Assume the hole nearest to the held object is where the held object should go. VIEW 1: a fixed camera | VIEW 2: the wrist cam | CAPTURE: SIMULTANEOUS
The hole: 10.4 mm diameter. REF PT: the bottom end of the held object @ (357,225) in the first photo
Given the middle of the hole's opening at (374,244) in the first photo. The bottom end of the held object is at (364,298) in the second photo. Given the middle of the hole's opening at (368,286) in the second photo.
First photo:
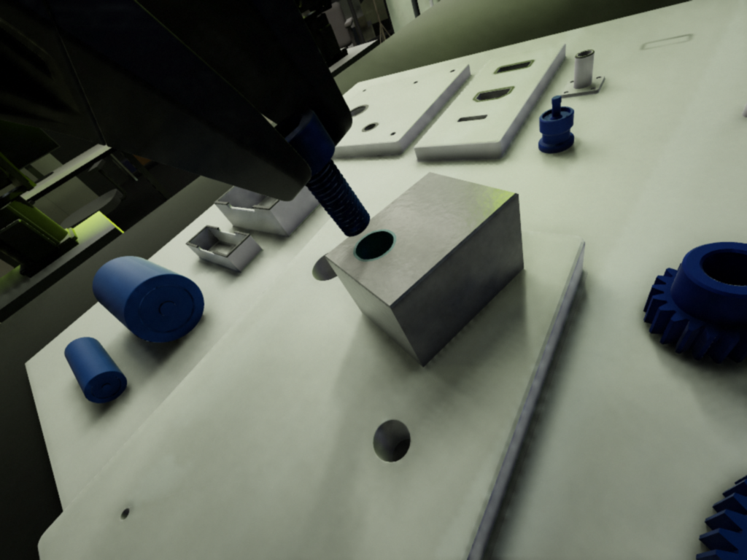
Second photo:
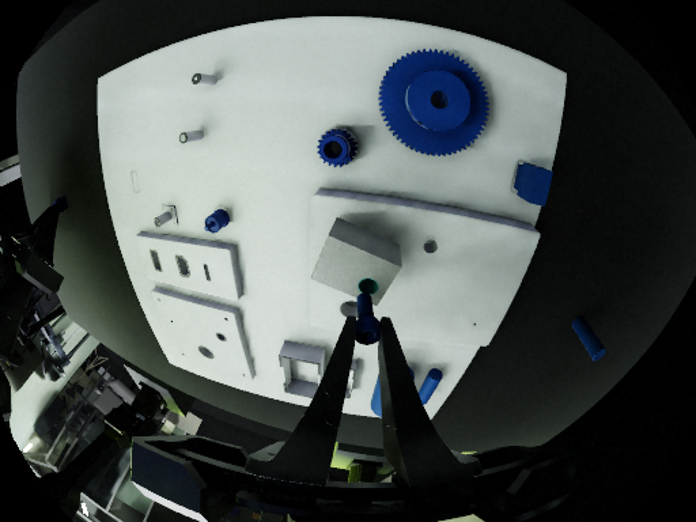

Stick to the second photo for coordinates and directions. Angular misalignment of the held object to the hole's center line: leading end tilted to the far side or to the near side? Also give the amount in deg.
1° to the near side
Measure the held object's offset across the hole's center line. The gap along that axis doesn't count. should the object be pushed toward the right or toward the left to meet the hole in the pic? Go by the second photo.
toward the right
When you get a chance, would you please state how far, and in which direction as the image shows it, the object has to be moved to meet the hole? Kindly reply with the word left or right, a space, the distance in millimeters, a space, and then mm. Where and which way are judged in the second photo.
right 1.5 mm
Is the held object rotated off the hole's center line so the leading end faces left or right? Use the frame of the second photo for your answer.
left
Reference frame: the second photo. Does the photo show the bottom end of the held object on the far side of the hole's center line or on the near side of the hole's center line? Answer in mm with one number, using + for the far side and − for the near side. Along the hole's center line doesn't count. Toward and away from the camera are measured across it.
4.4
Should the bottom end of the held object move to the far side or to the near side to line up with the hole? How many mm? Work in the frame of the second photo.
4.4 mm to the near side
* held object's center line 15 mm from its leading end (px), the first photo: (324,181)
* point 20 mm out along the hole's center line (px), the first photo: (340,177)
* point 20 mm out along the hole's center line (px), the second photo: (365,310)
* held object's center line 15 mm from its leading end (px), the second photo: (366,317)
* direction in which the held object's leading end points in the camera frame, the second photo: [-0.02, -0.52, 0.85]
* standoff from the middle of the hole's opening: 4.9 mm
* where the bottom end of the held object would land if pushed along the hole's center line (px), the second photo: (364,292)
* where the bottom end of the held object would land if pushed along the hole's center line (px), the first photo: (364,239)
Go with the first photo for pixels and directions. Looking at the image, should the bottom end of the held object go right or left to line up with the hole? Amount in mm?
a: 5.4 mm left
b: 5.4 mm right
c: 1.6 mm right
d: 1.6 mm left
c
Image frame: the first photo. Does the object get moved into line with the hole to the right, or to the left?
right
